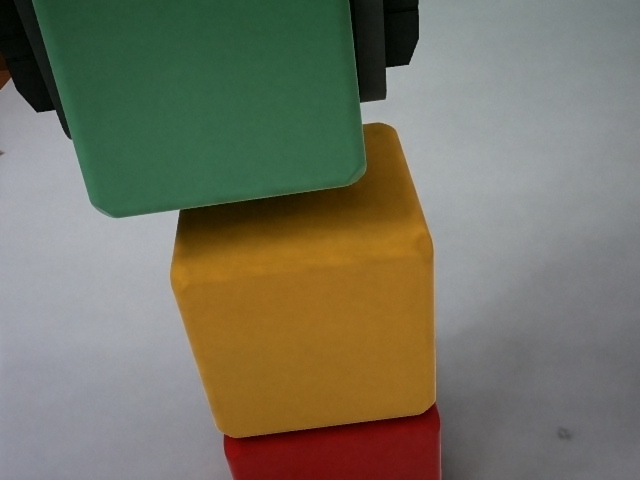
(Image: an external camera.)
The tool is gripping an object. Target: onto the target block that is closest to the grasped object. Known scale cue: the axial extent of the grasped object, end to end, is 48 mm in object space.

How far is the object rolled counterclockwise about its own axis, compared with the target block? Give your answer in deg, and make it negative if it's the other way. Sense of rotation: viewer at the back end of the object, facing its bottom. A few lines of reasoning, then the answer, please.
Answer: Across its bottom, its midline runs from [122, 178] to [354, 145]
Matched to the target block, that would run from [122, 178] to [354, 146]
So it's rolled about 1° counterclockwise
Answer: +1
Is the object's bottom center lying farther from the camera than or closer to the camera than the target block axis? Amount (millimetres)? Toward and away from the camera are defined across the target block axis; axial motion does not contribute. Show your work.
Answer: Bottom at [238, 162], target block at [294, 186]
Gap along the axis ≈ 5.1 mm
Pushed straight on, it lands at [242, 183]
Its miss has a component of 11.8 px farther from the camera
Scale that way ≈ 2.63 px/mm
Offset = 11.8 / 2.63 = 4.5 mm
Answer: Farther, 4.5 mm
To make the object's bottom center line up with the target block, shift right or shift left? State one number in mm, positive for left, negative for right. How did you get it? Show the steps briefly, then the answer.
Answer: Bottom at [238, 162], target block at [294, 186]
Gap along the axis ≈ 5.1 mm
Pushed straight on, it lands at [242, 183]
Its miss has a component of 50.2 px left
Scale that way ≈ 4.92 px/mm
Offset = 50.2 / 4.92 = 10.2 mm
Answer: -10.2
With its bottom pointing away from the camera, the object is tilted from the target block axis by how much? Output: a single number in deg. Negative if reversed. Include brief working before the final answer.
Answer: If it were straight, the object would be seen about 60° from end-on
It's seen about 72° from end-on
Its back end leans 72 - 60 = 12° farther from the camera, so its bottom points closer to the camera
Answer: -12
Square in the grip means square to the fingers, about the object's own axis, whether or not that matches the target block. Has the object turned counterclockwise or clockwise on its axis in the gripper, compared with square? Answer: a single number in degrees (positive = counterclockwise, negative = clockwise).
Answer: -1
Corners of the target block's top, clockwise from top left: [188, 143], [392, 116], [433, 241], [166, 276]
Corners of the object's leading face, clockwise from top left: [142, 143], [344, 115], [368, 187], [94, 225]
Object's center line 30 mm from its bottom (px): [209, 7]
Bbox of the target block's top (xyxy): [166, 116, 433, 276]
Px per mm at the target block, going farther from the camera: 2.7
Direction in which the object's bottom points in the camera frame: [0.13, 0.90, 0.42]
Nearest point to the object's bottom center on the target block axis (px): [290, 164]
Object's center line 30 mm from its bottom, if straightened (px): [207, 15]
